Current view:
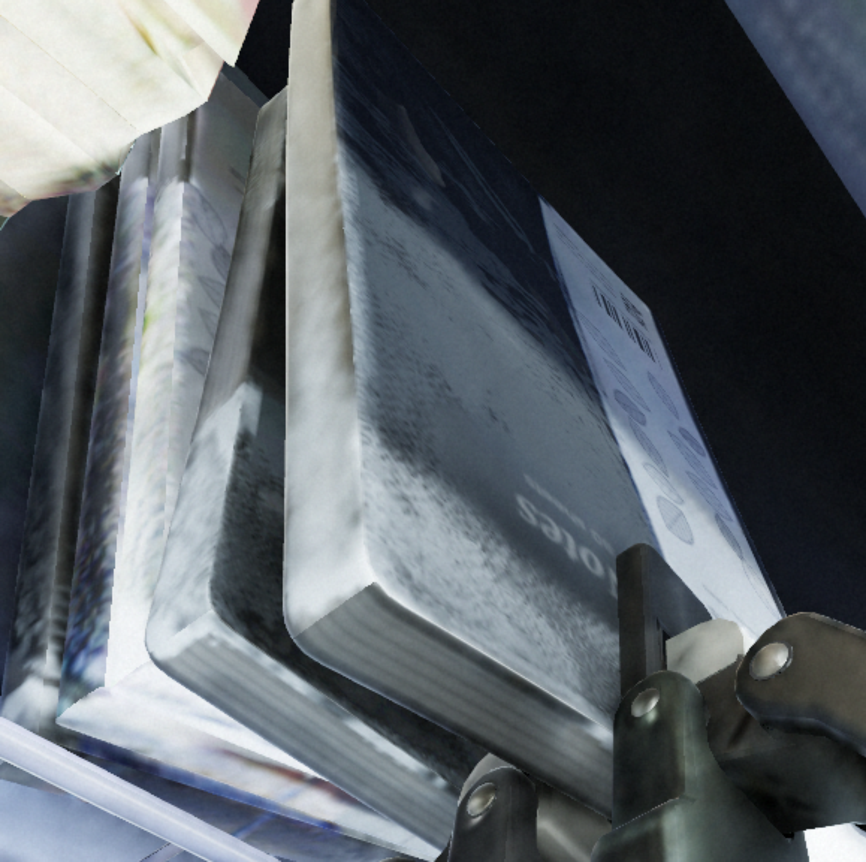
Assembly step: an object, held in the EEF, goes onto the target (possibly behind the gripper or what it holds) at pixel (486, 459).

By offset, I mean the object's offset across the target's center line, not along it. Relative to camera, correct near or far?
Far
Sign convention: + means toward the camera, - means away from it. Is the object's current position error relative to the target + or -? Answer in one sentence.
The error is +.
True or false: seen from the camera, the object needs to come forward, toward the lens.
False
